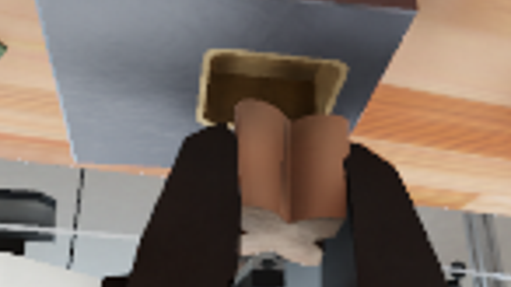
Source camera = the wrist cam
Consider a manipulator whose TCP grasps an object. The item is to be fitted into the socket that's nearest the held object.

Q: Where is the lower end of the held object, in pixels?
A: [282, 139]
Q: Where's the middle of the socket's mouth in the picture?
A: [269, 95]
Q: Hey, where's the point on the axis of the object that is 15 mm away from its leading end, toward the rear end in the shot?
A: [281, 197]
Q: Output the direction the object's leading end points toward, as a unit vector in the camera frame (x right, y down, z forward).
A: [0.00, -0.86, 0.51]
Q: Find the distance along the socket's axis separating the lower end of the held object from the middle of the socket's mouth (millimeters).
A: 8.2
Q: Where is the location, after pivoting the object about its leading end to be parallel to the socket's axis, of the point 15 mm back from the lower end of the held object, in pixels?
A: [284, 199]
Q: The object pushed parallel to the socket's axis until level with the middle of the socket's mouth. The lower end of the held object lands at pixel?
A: [281, 108]
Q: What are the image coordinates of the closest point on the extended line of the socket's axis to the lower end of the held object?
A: [270, 127]
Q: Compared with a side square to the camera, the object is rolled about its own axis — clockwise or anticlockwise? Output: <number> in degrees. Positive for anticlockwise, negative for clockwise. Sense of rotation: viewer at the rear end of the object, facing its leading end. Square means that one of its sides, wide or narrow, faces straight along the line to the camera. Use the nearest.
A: -14
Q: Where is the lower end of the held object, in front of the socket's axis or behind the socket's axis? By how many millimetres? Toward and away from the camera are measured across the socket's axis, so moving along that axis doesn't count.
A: 5.3 mm behind
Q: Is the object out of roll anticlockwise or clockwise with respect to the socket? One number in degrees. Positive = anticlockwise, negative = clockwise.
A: -5
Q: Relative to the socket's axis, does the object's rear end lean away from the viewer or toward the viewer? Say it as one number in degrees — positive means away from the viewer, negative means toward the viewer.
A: -4
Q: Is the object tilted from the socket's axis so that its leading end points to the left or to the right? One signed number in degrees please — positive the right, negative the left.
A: 2
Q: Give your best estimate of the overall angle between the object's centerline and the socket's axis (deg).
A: 5
